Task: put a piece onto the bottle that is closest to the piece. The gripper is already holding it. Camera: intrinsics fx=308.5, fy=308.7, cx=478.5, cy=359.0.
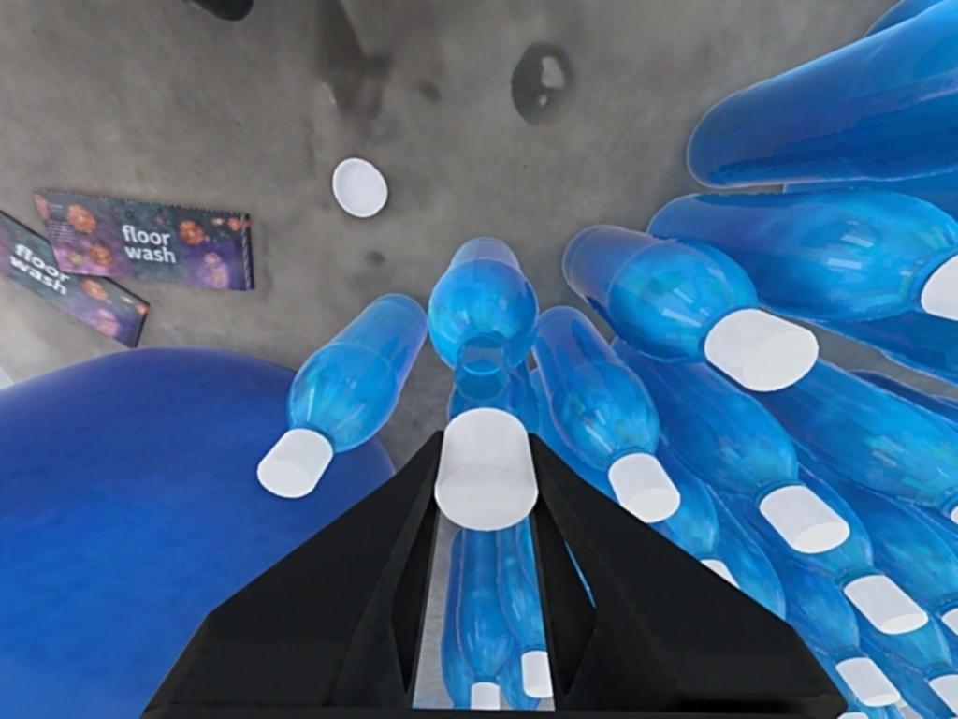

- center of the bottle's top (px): (481, 380)
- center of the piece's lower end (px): (485, 442)
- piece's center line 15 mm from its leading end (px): (485, 475)
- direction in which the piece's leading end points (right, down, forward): [0.01, -0.46, 0.89]
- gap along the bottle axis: 34.1 mm
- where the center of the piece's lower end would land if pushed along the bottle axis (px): (485, 391)
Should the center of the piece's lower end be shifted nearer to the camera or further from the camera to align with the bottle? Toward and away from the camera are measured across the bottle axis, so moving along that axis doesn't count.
nearer
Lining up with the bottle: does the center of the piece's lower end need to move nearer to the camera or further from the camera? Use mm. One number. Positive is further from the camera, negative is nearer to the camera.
-5.6
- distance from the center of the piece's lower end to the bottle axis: 6.0 mm
